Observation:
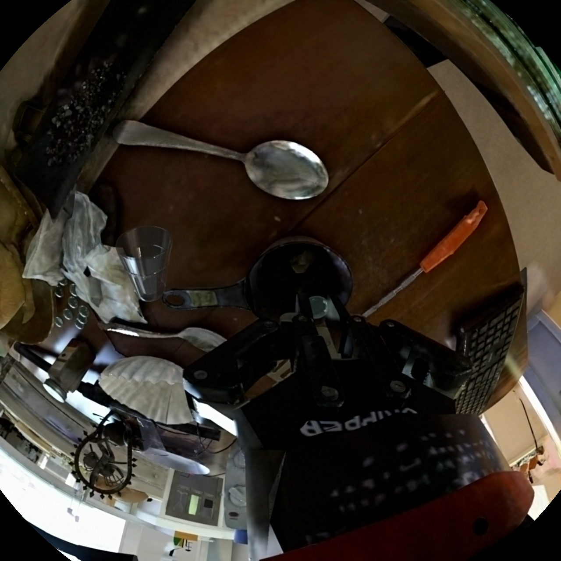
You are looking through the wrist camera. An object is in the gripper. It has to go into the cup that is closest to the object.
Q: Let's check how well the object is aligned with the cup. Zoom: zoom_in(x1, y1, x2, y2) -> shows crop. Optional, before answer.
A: zoom_in(160, 220, 390, 450)
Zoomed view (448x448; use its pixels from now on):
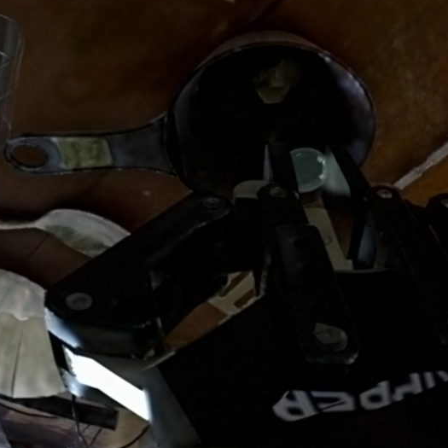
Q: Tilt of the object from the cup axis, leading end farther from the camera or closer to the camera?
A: closer
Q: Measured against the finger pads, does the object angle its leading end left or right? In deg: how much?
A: 0 degrees
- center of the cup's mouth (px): (272,139)
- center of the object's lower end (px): (302,164)
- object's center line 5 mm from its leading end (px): (304,173)
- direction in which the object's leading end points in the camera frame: [0.00, -0.56, 0.83]
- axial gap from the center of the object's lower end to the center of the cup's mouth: 21.6 mm
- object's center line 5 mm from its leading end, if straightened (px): (303,172)
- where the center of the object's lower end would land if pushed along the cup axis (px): (297,133)
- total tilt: 4 degrees
